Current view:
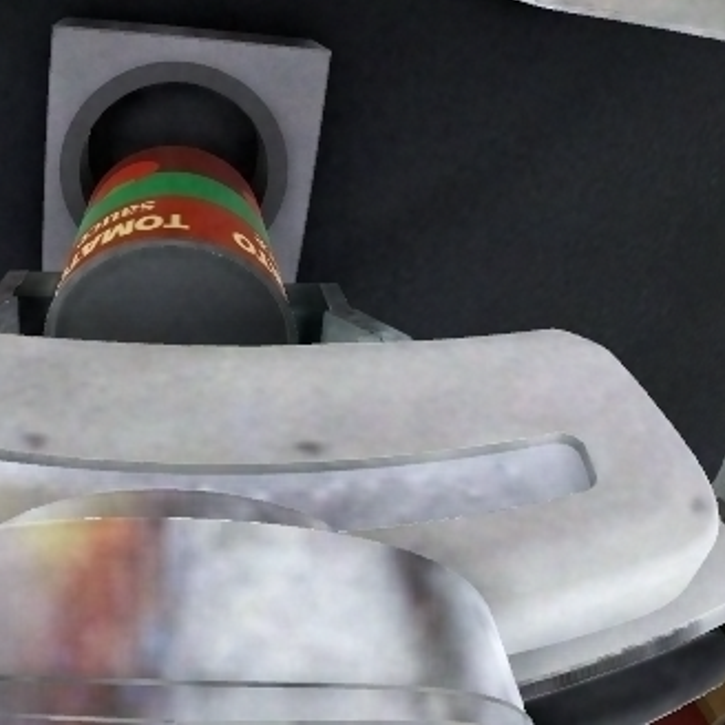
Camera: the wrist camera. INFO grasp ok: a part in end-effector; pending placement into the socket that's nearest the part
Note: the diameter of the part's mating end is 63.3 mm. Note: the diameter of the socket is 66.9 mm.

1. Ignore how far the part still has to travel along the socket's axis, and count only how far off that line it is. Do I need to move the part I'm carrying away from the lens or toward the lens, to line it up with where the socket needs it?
I need to move it toward the lens.

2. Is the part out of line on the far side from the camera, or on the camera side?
On the far side from the camera, 20.4 mm.
